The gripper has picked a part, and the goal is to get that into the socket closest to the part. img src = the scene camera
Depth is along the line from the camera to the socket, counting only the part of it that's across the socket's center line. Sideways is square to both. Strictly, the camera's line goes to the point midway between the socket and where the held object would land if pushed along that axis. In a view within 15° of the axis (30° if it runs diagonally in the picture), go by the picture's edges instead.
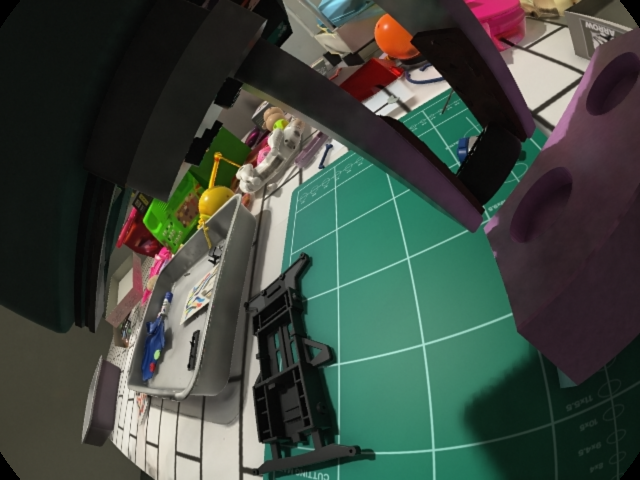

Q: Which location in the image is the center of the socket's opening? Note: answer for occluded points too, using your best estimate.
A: (539, 203)

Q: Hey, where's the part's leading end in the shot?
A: (500, 175)

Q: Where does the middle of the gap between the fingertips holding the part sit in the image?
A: (486, 167)

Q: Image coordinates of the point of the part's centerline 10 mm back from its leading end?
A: (473, 154)

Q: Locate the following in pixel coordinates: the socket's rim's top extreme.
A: (565, 167)

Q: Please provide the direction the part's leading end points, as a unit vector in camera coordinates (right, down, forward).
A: [0.77, 0.59, -0.25]

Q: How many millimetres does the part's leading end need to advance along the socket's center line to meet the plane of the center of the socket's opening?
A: 12.6 mm

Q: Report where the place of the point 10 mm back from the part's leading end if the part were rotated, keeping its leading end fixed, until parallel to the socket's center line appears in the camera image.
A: (474, 154)

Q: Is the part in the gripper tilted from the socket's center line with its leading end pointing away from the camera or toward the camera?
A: Toward

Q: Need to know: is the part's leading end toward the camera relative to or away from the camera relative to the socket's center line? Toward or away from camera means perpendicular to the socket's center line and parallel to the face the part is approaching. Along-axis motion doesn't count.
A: Away
